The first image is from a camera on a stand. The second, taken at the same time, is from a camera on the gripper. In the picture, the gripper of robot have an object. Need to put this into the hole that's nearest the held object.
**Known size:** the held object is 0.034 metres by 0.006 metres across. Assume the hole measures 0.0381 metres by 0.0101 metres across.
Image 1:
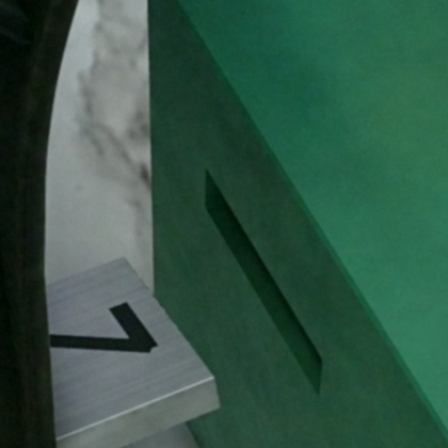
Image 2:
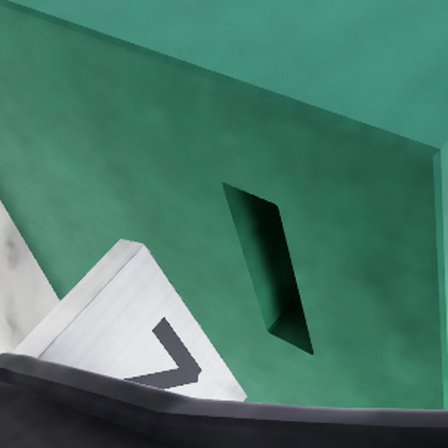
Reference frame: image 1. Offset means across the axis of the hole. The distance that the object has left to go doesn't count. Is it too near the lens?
No
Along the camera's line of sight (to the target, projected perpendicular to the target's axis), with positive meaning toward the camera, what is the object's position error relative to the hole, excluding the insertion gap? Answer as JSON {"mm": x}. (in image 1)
{"mm": -5.5}
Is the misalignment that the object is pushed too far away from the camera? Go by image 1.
Yes
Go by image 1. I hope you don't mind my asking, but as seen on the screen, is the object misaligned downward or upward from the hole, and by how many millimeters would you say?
Downward, 1.9 mm
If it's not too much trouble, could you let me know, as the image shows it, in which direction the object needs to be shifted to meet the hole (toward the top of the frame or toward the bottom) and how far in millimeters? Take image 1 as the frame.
Toward the top of the frame, 1.9 mm
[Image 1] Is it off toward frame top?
No
